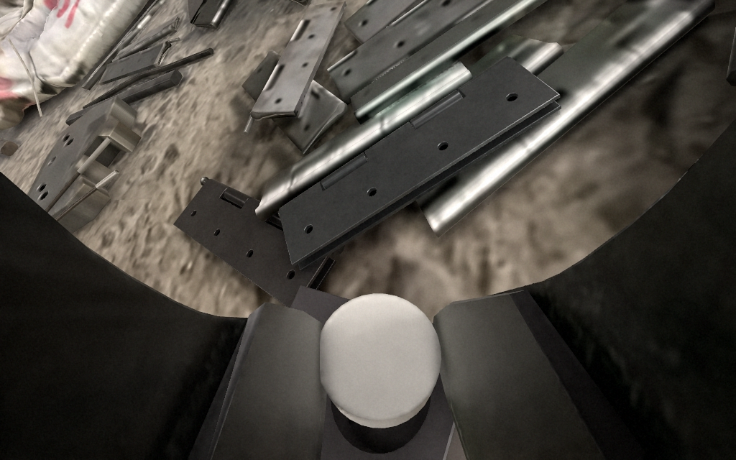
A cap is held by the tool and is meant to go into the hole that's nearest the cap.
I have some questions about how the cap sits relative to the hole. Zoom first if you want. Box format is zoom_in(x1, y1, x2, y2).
zoom_in(290, 220, 530, 460)
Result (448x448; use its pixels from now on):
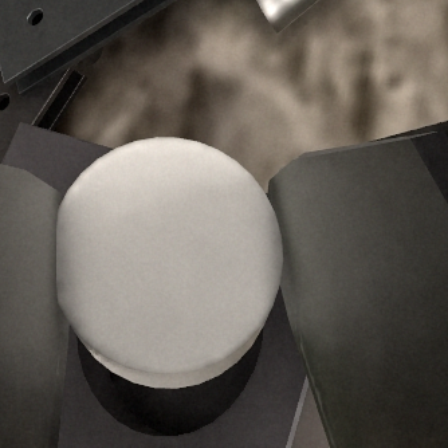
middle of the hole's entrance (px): x=165, y=317
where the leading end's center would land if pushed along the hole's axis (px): x=201, y=290

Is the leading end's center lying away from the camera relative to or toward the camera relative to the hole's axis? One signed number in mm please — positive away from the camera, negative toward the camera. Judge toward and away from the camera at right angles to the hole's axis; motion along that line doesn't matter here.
-4.3
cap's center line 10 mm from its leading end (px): x=165, y=254

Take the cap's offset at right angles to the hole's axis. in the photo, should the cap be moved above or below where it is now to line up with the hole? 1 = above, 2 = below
2
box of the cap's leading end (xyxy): [64, 174, 271, 388]

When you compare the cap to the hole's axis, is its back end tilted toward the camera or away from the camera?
toward

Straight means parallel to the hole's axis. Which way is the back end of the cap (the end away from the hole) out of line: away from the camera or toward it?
Toward it
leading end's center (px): x=167, y=273

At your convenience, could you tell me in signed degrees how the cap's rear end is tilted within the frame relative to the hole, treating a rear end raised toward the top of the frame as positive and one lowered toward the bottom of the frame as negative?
+11°
